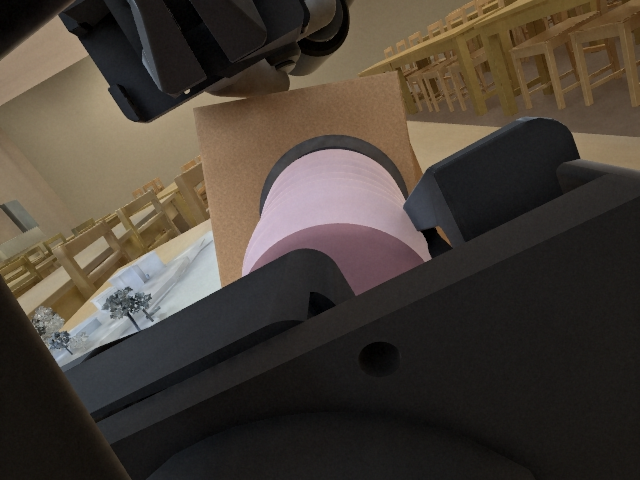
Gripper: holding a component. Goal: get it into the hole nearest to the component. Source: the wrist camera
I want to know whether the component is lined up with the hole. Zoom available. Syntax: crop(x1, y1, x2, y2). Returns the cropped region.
crop(180, 70, 480, 370)
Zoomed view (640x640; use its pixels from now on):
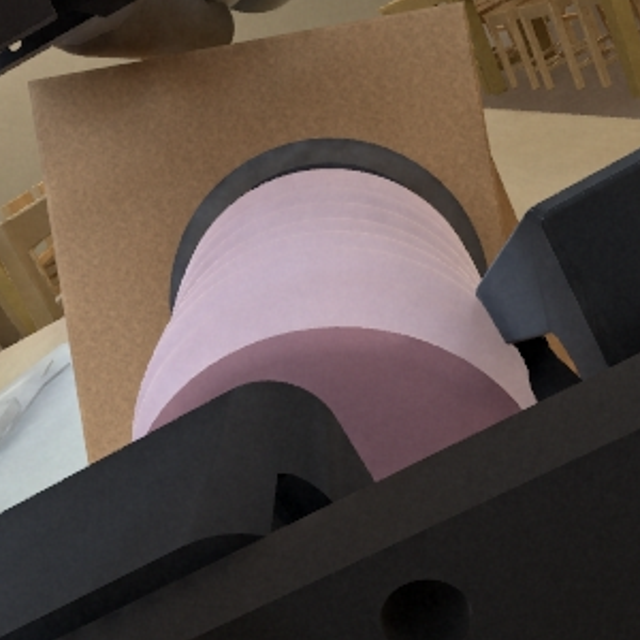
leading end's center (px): (329, 320)
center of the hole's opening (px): (328, 297)
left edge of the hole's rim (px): (194, 297)
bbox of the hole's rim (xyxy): [194, 162, 464, 432]
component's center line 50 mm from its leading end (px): (327, 395)

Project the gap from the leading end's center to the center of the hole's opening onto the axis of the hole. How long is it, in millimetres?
Hard to tell when looking along the axis: probably 14 to 38 mm. A look from the side would settle it.
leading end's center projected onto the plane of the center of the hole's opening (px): (329, 325)
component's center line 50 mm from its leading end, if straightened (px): (328, 300)

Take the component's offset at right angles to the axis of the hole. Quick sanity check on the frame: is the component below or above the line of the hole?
Below

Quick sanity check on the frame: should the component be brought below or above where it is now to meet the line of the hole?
Above

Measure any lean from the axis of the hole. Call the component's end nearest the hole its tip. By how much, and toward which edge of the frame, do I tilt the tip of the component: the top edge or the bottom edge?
22° toward the bottom edge

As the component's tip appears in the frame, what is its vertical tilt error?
Tip tilted up
